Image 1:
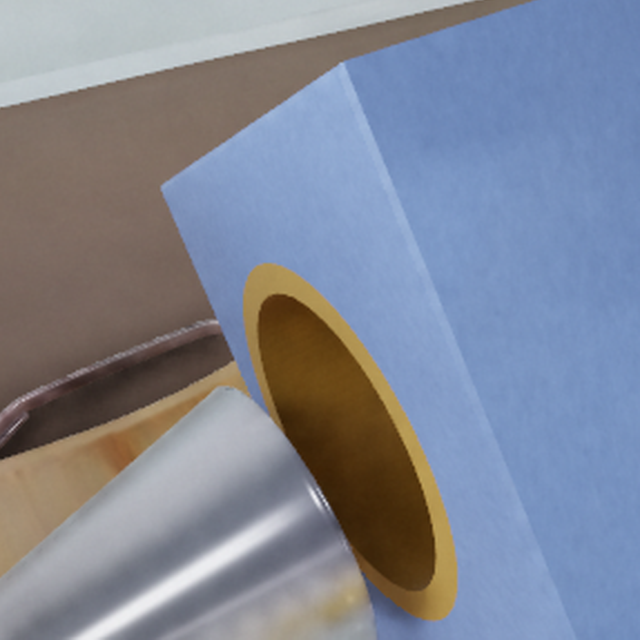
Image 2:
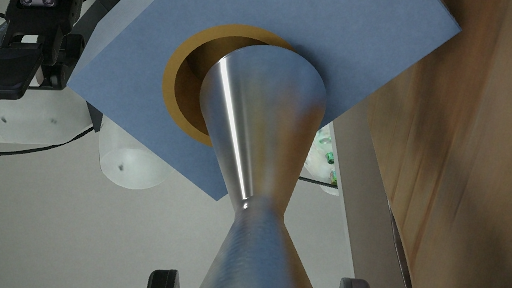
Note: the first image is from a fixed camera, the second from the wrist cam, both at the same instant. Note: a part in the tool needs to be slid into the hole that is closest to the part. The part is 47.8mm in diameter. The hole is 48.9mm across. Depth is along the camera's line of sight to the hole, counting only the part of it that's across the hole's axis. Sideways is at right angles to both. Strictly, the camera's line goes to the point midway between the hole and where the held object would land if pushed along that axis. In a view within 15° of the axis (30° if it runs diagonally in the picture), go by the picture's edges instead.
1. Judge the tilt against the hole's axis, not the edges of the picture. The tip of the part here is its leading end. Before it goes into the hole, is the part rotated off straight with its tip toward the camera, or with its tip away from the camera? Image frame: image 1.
It's rotated with its tip away from the camera.
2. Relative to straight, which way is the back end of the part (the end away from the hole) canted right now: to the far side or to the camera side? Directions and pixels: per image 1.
Camera side
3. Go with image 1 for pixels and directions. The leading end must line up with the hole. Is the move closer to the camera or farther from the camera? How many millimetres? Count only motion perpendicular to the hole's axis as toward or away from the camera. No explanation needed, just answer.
Closer, 7.6 mm
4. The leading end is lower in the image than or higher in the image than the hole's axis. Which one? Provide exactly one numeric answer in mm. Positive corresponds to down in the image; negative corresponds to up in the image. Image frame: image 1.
7.4
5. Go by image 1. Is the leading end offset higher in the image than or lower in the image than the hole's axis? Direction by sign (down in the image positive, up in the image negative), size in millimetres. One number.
7.4
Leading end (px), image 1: (288, 529)
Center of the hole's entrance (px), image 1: (338, 443)
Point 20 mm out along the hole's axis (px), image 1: (215, 511)
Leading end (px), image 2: (262, 102)
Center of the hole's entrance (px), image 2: (236, 92)
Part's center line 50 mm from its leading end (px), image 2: (260, 188)
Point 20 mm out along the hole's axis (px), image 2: (234, 121)
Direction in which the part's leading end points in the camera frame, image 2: [0.03, -0.59, 0.81]
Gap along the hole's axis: 10.6 mm
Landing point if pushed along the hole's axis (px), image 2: (262, 87)
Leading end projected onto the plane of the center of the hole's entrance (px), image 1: (348, 493)
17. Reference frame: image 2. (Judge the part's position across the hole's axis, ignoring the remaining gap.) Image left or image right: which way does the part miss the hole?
Image right
